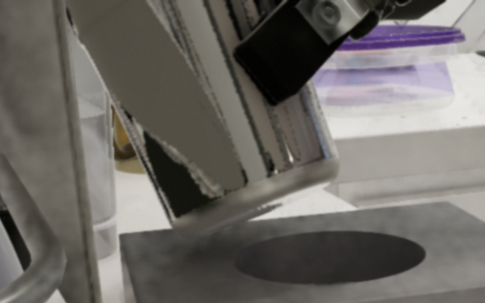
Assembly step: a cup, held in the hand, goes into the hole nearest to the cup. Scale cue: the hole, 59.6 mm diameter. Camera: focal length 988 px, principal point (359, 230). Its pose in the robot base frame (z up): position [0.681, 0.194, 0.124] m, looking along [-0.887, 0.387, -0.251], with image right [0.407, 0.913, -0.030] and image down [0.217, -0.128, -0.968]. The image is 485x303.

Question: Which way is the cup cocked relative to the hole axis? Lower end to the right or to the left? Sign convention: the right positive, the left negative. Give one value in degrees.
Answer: 19
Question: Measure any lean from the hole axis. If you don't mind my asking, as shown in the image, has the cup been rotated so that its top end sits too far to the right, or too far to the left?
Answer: Its top end sits 19° too far to the left.
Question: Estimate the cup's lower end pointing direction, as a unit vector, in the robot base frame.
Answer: [0.36, 0.22, -0.91]
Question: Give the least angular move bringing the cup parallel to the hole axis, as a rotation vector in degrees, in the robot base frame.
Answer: [-13, 21, 0]
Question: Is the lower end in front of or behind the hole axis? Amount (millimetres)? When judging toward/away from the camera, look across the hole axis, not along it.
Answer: 15 mm behind
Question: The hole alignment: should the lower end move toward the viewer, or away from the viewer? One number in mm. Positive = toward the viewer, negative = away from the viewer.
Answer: 15
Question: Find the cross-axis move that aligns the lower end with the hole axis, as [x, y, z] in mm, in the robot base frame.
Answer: [20.5, 14.1, 0.0]
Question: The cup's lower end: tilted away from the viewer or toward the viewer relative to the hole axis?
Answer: toward
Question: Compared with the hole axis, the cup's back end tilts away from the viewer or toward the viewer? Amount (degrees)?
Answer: 16 degrees away
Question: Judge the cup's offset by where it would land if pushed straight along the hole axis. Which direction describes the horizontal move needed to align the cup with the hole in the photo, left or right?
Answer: Right
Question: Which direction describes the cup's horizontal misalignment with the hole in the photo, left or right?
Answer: Left
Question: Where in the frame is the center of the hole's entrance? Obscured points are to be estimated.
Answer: (329, 255)
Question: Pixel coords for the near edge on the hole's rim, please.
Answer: (334, 284)
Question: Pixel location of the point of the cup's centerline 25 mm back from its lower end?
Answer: (233, 137)
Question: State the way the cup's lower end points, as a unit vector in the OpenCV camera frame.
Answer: [0.37, 0.93, -0.01]
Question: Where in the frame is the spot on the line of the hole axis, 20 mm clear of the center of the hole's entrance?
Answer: (326, 192)
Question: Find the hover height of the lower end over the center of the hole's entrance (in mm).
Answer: 12
